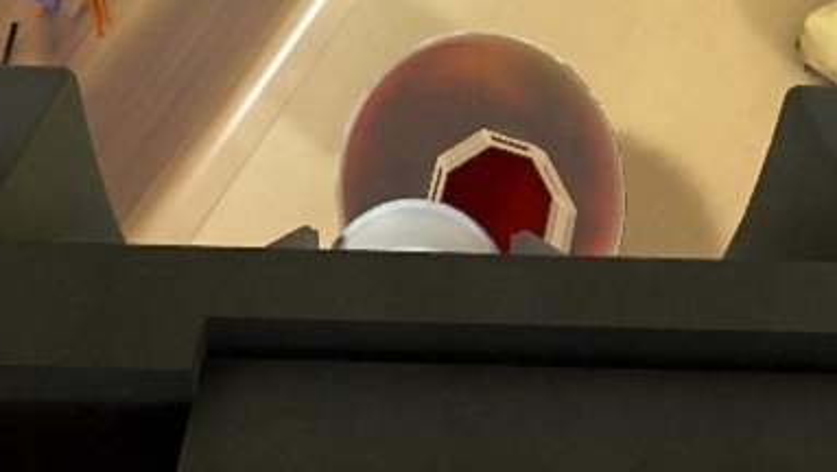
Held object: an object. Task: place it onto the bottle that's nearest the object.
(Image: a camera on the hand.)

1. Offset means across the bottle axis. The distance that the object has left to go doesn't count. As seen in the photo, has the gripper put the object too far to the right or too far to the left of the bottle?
It has put it too far to the left.
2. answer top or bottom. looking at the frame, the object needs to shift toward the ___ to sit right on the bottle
top
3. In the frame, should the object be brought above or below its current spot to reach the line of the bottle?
Above
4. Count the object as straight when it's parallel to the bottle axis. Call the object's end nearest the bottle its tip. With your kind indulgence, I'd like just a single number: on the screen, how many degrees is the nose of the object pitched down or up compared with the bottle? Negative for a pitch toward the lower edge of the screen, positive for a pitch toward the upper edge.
+8°
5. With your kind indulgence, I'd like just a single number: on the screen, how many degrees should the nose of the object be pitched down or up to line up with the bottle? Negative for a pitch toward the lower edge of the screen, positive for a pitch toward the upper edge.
-8°
